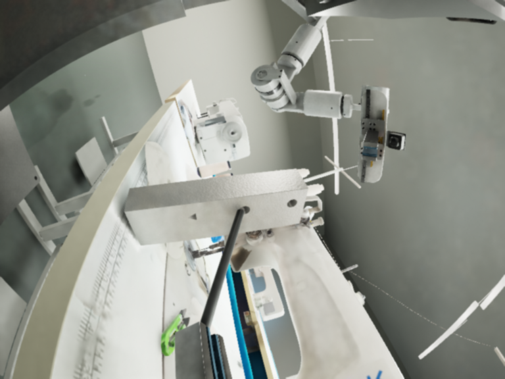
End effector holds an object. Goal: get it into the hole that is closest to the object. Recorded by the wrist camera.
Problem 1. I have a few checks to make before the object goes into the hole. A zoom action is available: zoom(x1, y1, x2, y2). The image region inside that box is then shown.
zoom(200, 160, 300, 260)
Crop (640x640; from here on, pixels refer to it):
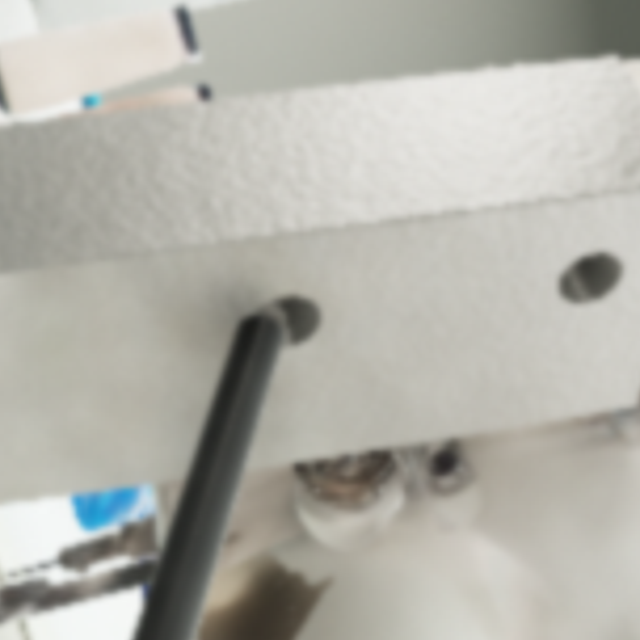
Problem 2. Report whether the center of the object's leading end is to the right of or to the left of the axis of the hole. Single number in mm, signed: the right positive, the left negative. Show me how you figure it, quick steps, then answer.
Leading end at (260, 333), hole at (285, 322)
Gap along the axis ≈ 2.3 mm
Pushed straight in, it lands at (257, 322)
Its miss has a component of 26.9 px to the left
Scale that way ≈ 6.86 px/mm
Offset = 26.9 / 6.86 = 3.9 mm
=> -3.9
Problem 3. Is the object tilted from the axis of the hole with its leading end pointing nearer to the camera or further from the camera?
further
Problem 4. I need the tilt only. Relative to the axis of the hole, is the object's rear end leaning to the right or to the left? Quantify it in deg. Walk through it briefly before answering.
Leading end at (260, 333)
50 mm back along its center line: (177, 596)
If it were straight, that would be at (340, 619)
The difference has a component of 148.5 px to the left
At about 8.2 px/mm, that's 148.5 / 8.2 = 18.1 mm
Its rear end leans asin(18.1 / 50) = 21° that way, so its leading end points to the right
=> left, 21 deg
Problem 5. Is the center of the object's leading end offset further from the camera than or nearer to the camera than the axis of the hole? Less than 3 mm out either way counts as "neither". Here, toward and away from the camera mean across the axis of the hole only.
neither
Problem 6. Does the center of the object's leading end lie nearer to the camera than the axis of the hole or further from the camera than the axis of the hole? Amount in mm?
nearer, 1.6 mm
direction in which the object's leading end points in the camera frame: [0.16, -0.56, 0.81]
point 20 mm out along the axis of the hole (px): (315, 424)
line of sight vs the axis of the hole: 47 deg
